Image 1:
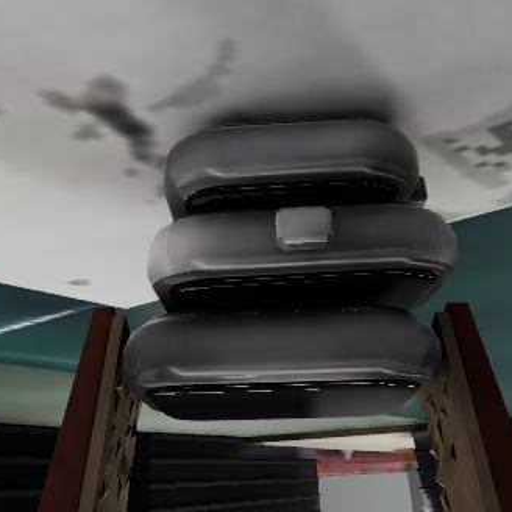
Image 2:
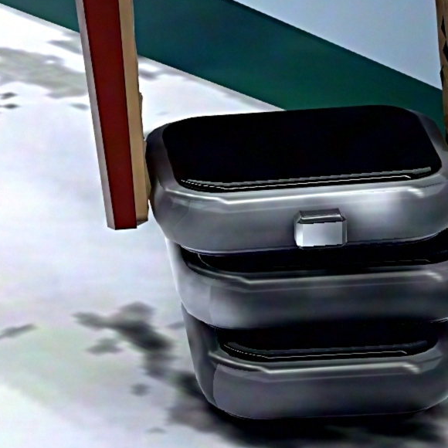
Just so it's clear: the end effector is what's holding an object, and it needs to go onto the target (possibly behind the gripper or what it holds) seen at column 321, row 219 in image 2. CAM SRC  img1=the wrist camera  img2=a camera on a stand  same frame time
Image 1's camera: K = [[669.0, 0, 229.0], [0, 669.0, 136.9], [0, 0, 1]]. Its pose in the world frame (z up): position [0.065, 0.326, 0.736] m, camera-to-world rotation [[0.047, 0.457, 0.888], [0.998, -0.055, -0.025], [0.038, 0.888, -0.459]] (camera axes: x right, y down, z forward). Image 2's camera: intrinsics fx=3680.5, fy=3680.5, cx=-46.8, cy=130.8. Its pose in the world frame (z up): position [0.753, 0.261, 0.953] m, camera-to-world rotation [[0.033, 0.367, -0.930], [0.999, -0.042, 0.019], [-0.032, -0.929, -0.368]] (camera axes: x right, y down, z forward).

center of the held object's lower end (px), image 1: (277, 324)
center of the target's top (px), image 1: (299, 306)
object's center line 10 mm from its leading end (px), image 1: (280, 382)
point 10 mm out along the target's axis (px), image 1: (305, 366)
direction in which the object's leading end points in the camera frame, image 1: [-0.02, -0.87, 0.49]
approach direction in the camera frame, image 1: [-0.04, -0.89, 0.46]
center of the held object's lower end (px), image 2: (301, 222)
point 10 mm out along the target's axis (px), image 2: (321, 164)
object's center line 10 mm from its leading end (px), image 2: (300, 166)
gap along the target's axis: 1.8 mm
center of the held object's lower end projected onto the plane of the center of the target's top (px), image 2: (301, 232)
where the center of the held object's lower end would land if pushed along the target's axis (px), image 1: (276, 314)

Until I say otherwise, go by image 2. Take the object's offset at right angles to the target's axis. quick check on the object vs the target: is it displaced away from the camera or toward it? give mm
toward the camera, 5.5 mm

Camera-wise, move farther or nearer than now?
Farther

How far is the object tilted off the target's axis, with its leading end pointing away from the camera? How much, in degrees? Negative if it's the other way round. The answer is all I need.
-2

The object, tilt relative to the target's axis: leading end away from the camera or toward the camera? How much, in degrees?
toward, 2 degrees
